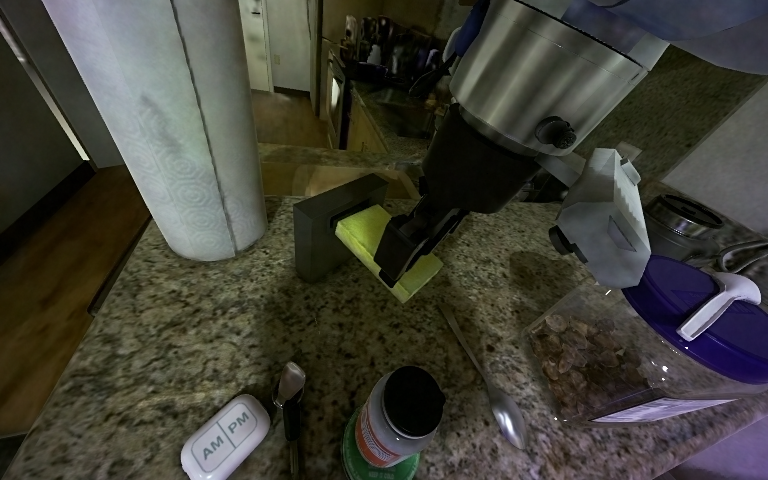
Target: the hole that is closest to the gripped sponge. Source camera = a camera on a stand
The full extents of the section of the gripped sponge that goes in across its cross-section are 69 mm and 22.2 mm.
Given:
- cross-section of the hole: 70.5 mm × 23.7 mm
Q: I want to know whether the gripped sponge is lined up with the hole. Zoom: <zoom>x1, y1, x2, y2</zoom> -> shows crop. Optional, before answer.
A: <zoom>300, 130, 490, 320</zoom>
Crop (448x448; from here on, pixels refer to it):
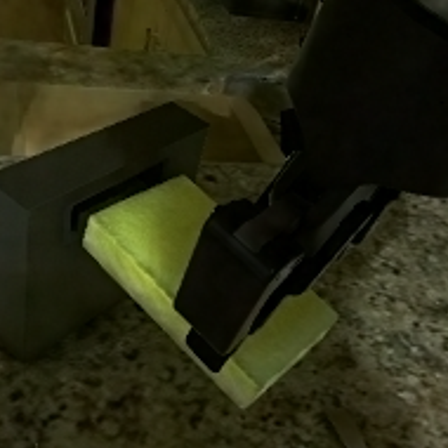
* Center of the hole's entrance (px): (119, 199)
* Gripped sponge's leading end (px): (133, 206)
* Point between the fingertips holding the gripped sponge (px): (241, 324)
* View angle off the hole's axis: 60°
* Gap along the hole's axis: 14.9 mm
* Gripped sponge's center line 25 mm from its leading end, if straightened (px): (168, 231)
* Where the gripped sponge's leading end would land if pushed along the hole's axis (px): (113, 191)
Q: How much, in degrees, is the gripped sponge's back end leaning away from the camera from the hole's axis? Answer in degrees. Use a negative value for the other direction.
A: 4
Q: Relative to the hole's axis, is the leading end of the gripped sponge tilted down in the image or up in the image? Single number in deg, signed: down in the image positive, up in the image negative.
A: -8
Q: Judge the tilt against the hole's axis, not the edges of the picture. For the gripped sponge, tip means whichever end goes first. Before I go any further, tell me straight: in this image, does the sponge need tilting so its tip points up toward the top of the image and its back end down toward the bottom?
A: No
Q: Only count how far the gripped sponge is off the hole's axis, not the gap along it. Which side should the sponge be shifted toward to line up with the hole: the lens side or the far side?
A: the far side
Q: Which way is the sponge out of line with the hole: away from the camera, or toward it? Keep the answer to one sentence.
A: It is out of line toward the camera.
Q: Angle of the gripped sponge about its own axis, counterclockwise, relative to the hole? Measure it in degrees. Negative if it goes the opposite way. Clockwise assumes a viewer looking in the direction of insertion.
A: 0
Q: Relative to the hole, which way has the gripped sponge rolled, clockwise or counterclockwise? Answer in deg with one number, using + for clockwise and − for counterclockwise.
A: 0
